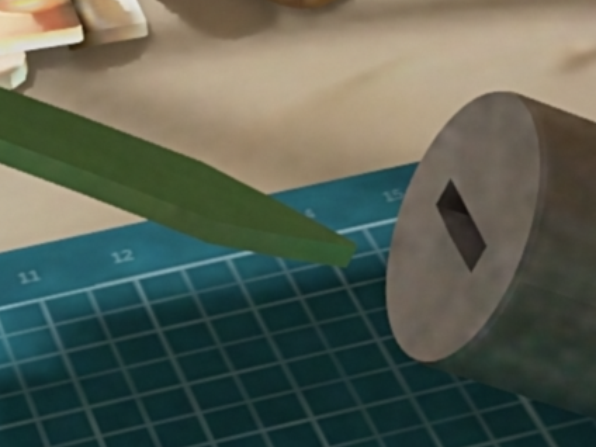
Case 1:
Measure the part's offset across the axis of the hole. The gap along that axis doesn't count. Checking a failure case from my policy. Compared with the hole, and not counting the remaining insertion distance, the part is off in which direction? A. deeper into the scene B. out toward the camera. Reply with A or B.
A
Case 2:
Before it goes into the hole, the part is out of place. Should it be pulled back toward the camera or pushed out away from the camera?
Pulled back
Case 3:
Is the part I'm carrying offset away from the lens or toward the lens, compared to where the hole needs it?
It's offset away from the lens.
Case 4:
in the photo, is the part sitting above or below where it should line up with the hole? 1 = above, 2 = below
2
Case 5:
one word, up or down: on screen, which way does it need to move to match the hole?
up
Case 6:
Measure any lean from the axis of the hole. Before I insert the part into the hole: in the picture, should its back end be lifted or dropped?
Dropped
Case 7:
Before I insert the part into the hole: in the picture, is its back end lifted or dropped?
Lifted
